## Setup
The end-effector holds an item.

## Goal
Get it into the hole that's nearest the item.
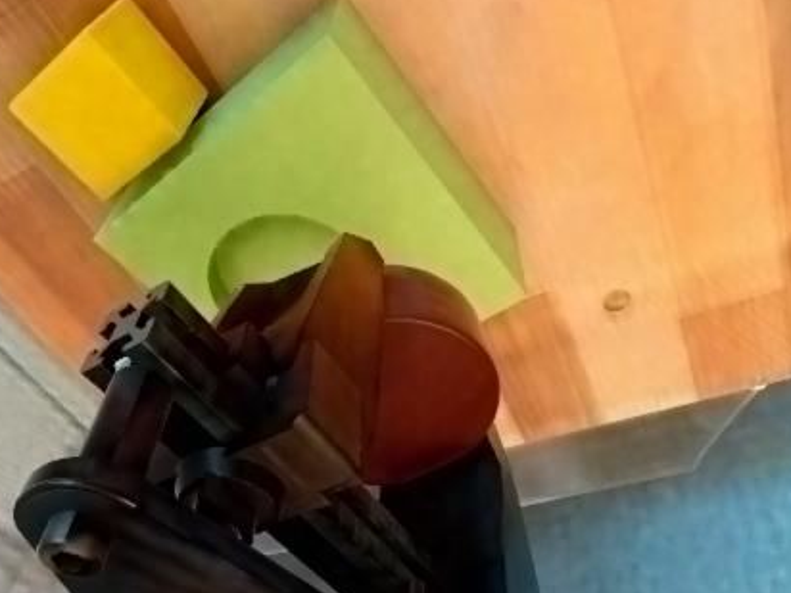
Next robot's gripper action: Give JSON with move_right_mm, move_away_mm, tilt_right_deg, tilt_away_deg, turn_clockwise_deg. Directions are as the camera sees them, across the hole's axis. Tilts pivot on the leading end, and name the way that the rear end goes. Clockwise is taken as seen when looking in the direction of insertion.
{"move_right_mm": -21.5, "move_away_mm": 18.6, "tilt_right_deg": -7, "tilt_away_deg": 4, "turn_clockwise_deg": 0}
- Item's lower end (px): x=377, y=353
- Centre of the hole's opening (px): x=289, y=288
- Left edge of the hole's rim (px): x=207, y=273
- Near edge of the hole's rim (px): x=297, y=215
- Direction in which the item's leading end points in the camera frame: [-0.05, -0.65, 0.76]
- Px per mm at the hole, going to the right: 3.9
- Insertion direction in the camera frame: [0.09, -0.68, 0.72]
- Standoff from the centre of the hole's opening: 41.3 mm
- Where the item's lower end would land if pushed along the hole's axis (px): x=386, y=240
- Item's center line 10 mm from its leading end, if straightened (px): x=374, y=389
